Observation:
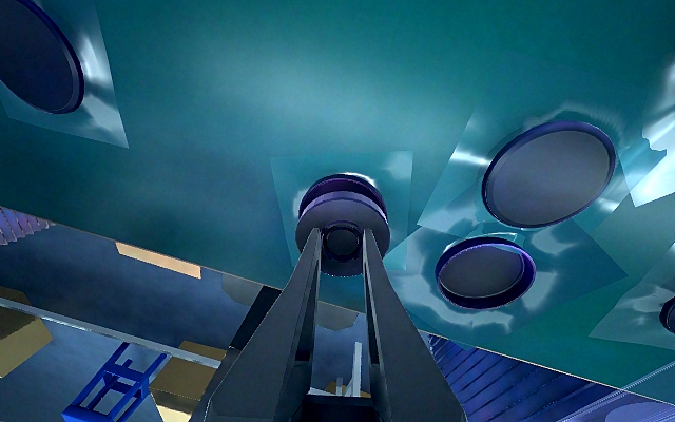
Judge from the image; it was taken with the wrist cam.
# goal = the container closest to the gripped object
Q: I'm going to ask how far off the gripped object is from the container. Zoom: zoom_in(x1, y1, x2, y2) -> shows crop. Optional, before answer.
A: zoom_in(240, 110, 430, 300)
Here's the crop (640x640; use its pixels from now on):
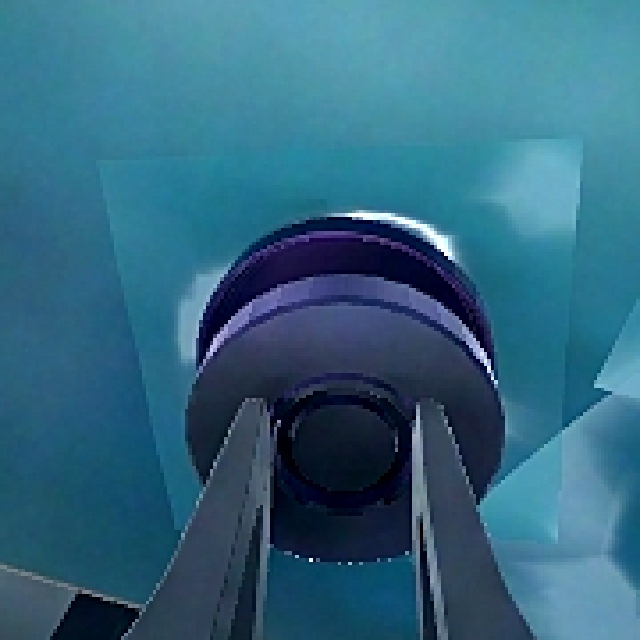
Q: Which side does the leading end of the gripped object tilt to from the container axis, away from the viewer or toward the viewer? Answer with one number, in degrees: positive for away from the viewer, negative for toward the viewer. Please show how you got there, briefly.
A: If it were straight, the gripped object would be seen about 33° from end-on
It's seen about 32° from end-on
Its back end leans 33 - 32 = 1° toward the viewer, so its leading end points away from the viewer
Answer: 1
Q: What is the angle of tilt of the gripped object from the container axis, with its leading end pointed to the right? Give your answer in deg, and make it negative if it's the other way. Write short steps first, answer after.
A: Leading end at [345, 408]
10 mm back along its center line: [344, 439]
If it were straight, that would be at [339, 439]
The difference has a component of 4.8 px to the right
At about 5.76 px/mm, that's 4.8 / 5.76 = 0.8 mm
Its back end leans asin(0.8 / 10) = 5° that way, so its leading end points to the left
Answer: -5
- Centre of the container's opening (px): [342, 374]
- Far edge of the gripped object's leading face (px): [321, 521]
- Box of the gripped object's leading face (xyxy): [200, 273, 492, 522]
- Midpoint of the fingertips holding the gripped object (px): [341, 416]
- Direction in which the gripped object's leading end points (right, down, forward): [0.04, -0.45, 0.89]
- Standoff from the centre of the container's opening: 15.1 mm
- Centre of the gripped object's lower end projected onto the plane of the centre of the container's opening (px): [353, 369]
